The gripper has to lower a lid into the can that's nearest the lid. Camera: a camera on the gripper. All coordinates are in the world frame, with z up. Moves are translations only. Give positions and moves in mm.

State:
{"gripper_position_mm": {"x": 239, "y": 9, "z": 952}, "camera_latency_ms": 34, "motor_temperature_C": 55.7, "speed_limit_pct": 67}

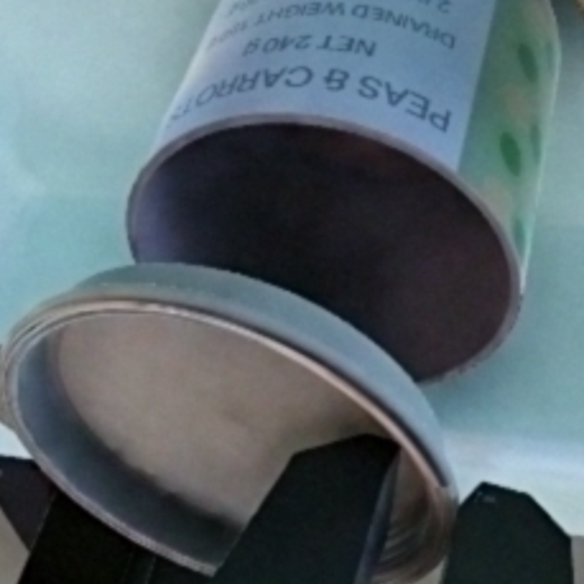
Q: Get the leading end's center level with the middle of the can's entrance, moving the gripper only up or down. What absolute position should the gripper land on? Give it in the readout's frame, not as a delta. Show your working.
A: Now at {"x": 239, "y": 9, "z": 952}
Move by {"x": 0, "y": 0, "z": -31}
x: 239 + 0 = 239
y: 9 + 0 = 9
z: 952 - 31 = 921
Answer: {"x": 239, "y": 9, "z": 921}
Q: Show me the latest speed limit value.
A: 67%
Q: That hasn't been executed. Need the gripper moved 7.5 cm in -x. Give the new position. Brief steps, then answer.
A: Now at {"x": 239, "y": 9, "z": 952}
Move by {"x": -75, "y": 0, "z": 0}
x: 239 - 75 = 164
y: 9 + 0 = 9
z: 952 + 0 = 952
Answer: {"x": 164, "y": 9, "z": 952}
